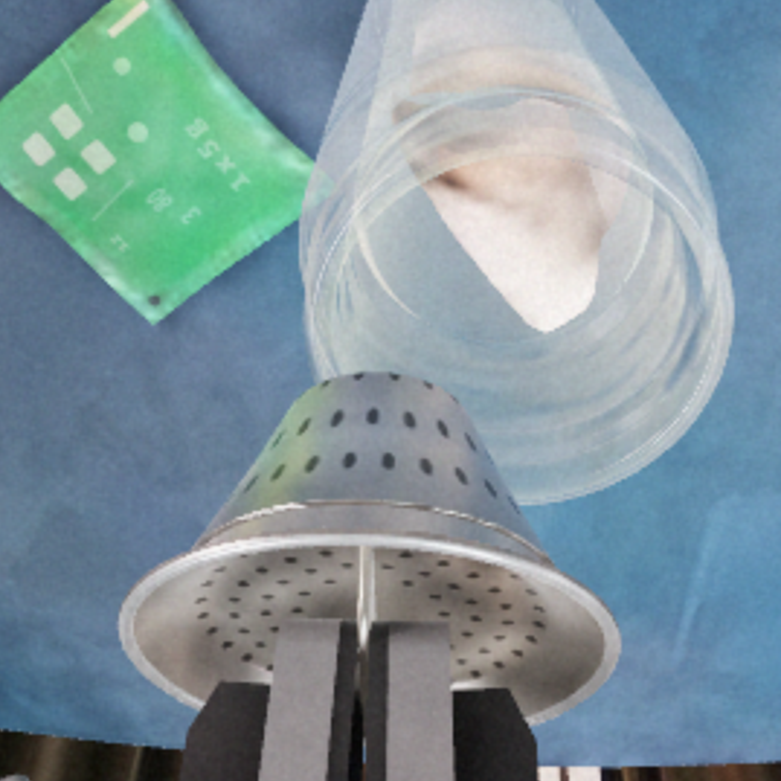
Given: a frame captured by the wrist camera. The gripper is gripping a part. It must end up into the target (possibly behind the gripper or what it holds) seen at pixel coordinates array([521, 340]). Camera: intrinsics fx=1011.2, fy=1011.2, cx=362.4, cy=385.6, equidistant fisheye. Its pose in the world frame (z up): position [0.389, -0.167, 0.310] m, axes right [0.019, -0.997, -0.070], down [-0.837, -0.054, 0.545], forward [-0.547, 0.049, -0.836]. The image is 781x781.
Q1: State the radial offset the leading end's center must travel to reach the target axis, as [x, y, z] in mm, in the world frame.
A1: [-0.7, -16.7, 0.0]
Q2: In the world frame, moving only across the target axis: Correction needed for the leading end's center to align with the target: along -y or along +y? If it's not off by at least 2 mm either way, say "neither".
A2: -y
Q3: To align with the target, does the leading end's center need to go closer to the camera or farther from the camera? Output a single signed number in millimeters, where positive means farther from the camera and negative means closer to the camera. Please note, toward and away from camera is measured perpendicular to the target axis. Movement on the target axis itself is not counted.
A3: 2
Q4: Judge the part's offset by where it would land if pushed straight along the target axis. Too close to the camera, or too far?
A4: Too close.
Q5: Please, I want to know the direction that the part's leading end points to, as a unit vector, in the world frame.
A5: [0.30, 0.03, -0.95]
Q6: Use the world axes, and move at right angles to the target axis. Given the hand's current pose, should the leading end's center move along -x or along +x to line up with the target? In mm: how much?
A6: -x, 1 mm
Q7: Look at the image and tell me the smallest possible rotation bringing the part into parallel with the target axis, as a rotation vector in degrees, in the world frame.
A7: [-1, 17, 0]
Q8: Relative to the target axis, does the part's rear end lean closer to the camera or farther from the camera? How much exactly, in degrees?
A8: Farther, 17°
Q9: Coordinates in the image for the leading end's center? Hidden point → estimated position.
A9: (379, 431)
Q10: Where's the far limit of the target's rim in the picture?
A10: (516, 492)
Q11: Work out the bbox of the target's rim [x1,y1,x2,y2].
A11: [327, 157, 709, 492]
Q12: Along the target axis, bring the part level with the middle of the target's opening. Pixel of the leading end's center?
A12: (389, 328)
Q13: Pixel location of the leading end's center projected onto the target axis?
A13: (534, 445)
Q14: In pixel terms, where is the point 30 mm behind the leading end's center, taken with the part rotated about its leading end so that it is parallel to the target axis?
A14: (358, 639)
